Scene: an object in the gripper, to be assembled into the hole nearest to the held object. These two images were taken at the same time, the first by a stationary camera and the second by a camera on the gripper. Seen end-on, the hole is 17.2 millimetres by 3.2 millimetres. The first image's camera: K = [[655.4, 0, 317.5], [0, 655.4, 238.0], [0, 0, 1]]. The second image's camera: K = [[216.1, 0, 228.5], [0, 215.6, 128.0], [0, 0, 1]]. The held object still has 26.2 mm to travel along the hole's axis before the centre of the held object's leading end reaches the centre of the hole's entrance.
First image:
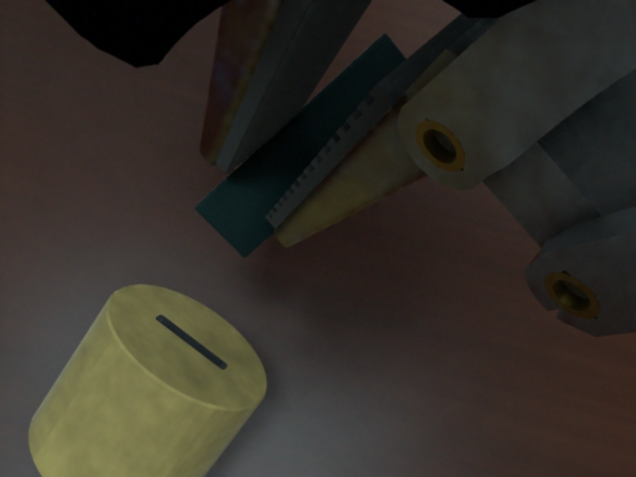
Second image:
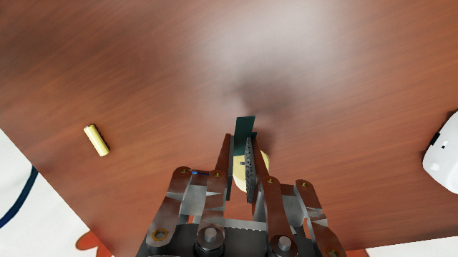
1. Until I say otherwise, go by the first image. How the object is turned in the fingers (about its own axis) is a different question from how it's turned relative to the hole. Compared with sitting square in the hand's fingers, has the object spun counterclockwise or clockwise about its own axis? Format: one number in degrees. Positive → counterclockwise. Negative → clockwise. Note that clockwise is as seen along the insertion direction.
16
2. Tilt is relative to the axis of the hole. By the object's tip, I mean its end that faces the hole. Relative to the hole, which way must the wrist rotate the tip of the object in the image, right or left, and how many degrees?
Right, 13 degrees
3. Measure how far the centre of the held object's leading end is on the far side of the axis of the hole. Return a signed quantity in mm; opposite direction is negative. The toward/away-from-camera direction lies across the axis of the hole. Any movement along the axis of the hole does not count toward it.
-2
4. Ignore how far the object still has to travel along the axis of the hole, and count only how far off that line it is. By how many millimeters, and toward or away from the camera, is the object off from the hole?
2 mm toward the camera.
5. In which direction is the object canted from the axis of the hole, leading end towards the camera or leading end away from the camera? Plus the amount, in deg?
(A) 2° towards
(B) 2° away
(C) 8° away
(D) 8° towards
D
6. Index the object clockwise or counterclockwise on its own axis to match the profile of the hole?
clockwise
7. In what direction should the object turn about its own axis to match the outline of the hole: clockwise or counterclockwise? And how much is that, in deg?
clockwise, 18°
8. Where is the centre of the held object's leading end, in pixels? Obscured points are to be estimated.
(219, 233)
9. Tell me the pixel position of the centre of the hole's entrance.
(191, 341)
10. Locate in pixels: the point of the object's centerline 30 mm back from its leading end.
(323, 138)
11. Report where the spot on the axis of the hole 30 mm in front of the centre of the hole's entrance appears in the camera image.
(263, 238)
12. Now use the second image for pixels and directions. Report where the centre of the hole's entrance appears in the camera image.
(249, 163)
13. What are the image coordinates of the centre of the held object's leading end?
(238, 155)
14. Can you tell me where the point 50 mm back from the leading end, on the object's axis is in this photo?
(245, 119)
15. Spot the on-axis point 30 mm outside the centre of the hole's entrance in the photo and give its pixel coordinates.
(246, 150)
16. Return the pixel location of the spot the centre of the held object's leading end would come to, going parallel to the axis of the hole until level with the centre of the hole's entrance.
(241, 166)
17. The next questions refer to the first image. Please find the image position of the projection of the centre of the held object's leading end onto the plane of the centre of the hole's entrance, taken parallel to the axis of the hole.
(157, 325)
